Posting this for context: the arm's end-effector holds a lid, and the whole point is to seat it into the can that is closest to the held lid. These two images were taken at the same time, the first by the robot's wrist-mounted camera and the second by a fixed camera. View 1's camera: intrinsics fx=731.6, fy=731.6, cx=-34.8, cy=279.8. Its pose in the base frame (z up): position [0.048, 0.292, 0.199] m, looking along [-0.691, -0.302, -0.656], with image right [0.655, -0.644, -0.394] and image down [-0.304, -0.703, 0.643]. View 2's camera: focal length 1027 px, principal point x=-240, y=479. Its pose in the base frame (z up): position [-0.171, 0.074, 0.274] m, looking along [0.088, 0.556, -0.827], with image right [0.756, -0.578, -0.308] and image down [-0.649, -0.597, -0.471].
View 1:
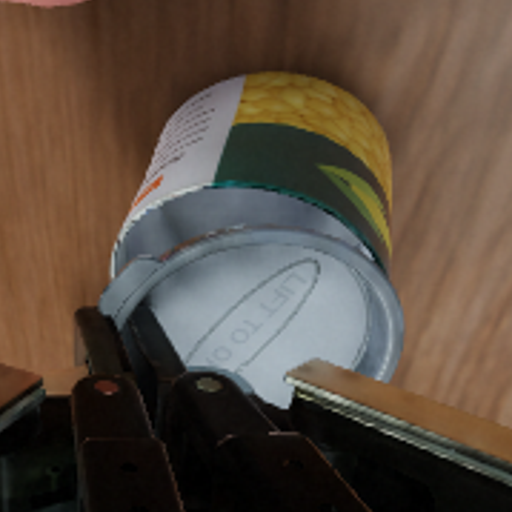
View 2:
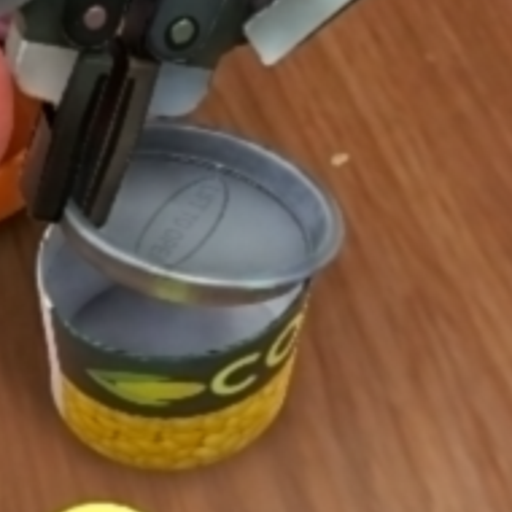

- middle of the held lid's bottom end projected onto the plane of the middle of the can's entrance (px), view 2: x=180, y=261
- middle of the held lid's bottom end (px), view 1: x=237, y=335
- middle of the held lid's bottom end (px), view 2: x=181, y=228

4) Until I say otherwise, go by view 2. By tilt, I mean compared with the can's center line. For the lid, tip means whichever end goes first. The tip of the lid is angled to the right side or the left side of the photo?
It is angled to the left side.

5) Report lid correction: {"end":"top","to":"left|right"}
{"end":"top","to":"left"}
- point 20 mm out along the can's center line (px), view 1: x=227, y=349

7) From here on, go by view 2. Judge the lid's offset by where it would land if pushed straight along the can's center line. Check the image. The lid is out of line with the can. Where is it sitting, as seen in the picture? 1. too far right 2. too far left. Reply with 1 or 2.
1

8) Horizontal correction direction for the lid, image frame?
left
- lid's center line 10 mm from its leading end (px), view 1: x=248, y=360

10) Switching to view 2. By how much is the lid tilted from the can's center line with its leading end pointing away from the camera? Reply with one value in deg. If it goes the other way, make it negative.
-17

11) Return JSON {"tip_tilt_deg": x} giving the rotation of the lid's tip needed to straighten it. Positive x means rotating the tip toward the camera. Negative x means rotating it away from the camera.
{"tip_tilt_deg": -17}
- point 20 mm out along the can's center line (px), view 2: x=173, y=198
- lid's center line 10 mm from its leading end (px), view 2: x=196, y=192

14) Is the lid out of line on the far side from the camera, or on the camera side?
On the camera side, 2.6 mm.

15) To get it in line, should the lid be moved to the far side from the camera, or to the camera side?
To the far side from the camera, 2.6 mm.
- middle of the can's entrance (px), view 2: x=171, y=253
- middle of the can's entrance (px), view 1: x=239, y=292
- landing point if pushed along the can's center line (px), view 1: x=244, y=302

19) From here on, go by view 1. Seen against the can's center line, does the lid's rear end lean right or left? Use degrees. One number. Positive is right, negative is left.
19
